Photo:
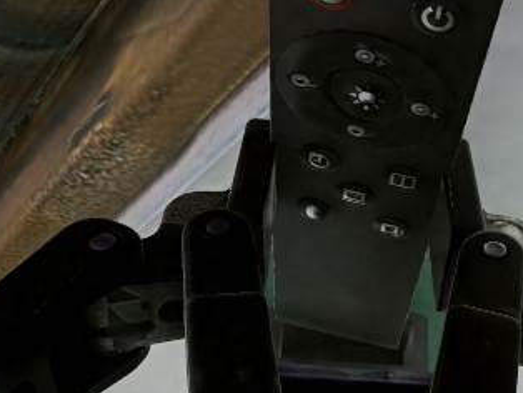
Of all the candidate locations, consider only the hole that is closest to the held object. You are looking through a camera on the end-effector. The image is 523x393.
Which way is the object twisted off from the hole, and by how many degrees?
Clockwise, 11°
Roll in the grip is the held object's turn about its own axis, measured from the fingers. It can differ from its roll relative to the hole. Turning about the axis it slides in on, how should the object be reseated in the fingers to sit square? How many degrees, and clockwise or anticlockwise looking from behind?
11 degrees anticlockwise
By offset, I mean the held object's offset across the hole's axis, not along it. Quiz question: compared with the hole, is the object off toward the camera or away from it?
Away from it
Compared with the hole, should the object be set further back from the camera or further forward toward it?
Further forward
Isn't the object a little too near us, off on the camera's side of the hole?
No
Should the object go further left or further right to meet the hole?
right
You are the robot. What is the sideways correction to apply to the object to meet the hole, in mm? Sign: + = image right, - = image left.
+2.9 mm
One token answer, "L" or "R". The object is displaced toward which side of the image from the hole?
L
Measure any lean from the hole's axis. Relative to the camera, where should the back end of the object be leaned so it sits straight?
Away from the camera
